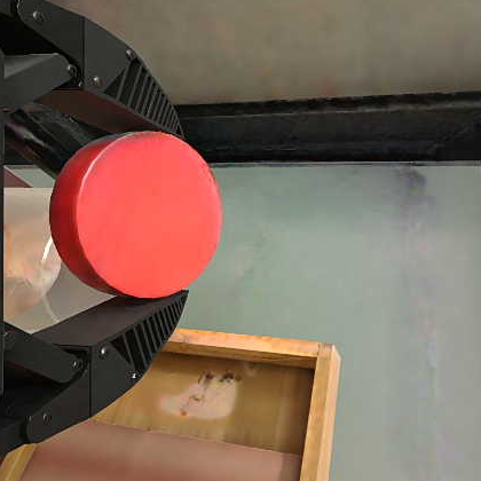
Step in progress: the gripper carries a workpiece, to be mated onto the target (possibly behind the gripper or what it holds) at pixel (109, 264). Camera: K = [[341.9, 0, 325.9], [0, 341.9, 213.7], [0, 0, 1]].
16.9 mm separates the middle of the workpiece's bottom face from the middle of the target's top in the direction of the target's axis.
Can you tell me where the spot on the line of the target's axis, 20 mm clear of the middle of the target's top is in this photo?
(147, 267)
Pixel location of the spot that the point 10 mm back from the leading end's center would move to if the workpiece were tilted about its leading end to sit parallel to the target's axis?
(160, 215)
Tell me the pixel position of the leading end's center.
(140, 214)
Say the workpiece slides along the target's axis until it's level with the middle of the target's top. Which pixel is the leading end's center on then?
(109, 213)
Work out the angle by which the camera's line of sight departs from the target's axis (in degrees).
47
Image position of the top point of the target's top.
(117, 196)
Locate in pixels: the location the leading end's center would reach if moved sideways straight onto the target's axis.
(141, 266)
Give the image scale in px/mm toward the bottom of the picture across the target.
2.2
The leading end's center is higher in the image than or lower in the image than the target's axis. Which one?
Higher
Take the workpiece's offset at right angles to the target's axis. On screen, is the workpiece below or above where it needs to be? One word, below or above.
above
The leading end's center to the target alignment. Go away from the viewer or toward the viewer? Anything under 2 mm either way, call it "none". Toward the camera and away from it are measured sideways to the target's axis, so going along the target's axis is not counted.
Away
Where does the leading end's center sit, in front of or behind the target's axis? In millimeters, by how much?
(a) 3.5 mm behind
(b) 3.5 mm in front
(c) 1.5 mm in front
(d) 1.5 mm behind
b
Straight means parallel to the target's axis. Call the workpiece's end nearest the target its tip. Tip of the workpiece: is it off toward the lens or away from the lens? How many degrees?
Away from the lens, 14°
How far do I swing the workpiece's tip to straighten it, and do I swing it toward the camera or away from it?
14°, toward the camera
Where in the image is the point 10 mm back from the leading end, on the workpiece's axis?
(156, 214)
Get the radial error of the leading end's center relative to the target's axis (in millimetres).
23.8
